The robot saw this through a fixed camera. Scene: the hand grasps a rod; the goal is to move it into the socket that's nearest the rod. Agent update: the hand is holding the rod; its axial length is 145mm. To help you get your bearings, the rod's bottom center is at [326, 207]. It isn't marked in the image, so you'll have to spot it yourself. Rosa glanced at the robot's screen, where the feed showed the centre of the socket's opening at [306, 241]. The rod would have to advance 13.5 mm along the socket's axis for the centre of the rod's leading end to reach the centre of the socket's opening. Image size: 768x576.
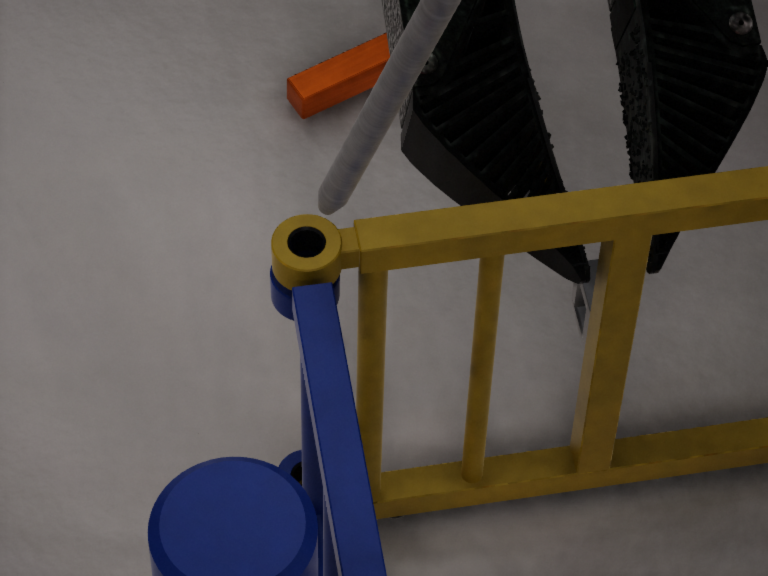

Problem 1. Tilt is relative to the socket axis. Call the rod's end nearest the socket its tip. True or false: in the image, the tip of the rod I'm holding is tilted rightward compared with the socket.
False

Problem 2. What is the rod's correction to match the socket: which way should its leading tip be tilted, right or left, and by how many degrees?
Right, 15 degrees

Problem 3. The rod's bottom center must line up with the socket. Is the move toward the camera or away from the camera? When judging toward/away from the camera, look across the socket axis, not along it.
away

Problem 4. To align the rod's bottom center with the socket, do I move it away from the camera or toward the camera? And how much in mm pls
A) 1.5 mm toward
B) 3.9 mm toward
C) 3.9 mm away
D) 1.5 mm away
D

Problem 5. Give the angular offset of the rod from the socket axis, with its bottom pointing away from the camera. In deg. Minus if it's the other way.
7

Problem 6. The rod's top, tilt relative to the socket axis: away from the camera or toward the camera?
toward
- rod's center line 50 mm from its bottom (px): [401, 71]
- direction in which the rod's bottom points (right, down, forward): [-0.28, 0.45, 0.85]
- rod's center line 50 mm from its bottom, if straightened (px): [326, 37]
